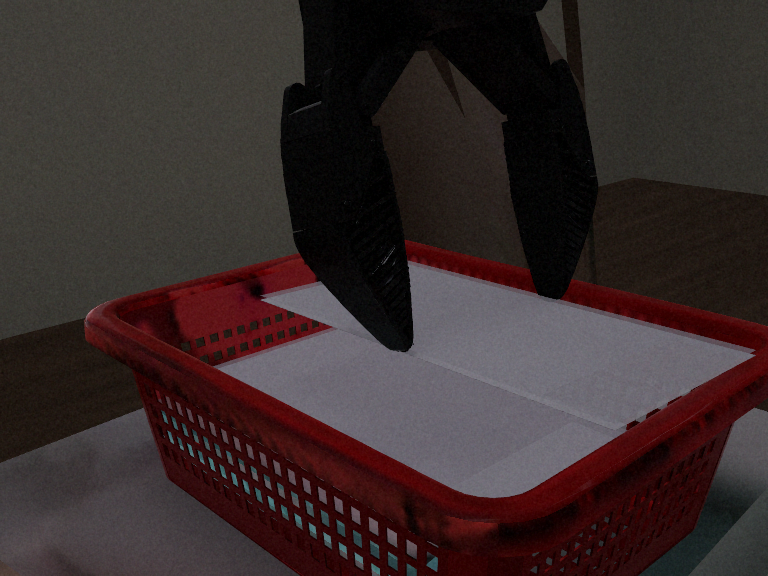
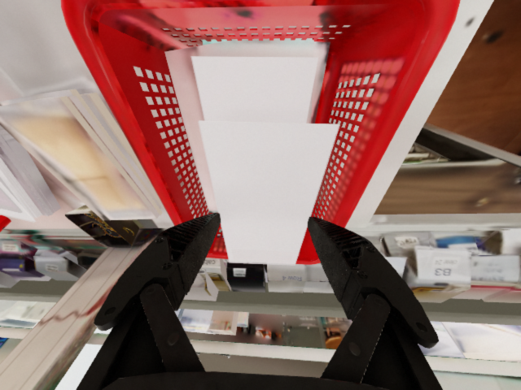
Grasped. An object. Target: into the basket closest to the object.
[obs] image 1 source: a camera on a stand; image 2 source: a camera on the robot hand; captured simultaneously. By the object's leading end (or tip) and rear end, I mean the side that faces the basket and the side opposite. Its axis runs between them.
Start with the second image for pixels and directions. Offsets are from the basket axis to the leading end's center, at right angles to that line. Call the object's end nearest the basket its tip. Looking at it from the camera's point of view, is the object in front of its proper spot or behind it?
behind
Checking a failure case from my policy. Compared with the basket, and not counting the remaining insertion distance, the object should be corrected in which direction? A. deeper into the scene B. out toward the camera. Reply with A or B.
B
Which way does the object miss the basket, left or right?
right
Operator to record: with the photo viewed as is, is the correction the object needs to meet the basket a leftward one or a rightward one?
Leftward
